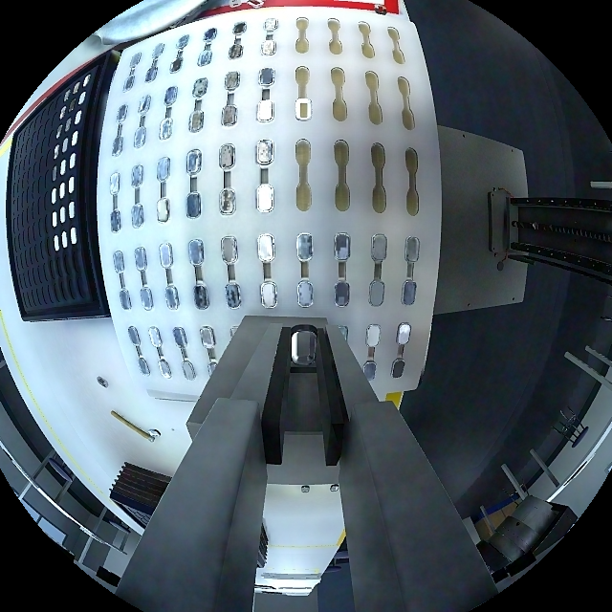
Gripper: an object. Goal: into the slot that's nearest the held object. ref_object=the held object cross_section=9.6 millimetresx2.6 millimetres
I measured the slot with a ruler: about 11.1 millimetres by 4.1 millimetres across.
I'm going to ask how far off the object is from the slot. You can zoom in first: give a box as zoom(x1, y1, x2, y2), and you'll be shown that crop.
zoom(240, 290, 350, 400)
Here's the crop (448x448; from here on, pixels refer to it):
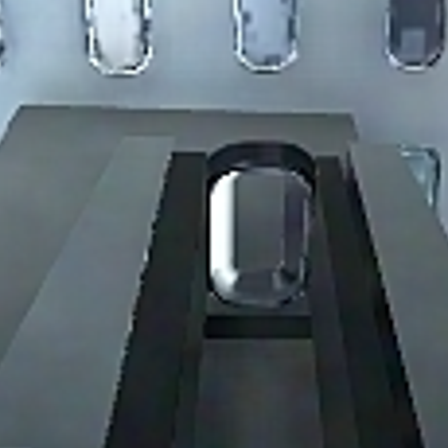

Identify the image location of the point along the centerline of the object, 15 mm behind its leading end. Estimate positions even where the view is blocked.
(261, 158)

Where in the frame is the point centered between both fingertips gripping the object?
(258, 219)

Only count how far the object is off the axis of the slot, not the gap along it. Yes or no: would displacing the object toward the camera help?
No

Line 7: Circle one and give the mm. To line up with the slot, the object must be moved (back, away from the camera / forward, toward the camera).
Back, away from the camera, 2.2 mm

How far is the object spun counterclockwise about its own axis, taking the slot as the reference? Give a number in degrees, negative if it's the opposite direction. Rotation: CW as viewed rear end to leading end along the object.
+2

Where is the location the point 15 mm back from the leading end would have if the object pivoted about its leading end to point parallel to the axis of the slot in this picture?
(262, 141)

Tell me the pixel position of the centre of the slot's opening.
(254, 326)

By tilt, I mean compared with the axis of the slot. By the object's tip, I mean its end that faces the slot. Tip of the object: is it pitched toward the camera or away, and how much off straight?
Away, 11°

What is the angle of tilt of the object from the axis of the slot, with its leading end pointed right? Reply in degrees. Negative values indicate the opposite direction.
0

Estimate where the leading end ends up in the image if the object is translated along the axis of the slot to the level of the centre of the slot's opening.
(254, 340)

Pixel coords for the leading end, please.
(256, 301)

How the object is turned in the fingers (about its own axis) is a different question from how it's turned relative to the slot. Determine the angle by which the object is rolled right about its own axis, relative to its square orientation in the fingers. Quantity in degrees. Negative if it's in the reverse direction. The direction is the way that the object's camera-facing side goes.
+3

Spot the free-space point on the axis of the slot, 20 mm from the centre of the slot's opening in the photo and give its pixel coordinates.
(261, 120)

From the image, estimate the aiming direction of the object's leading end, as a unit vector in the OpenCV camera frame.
[-0.03, 0.88, 0.48]

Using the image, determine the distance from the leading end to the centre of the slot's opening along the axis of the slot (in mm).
4.1 mm
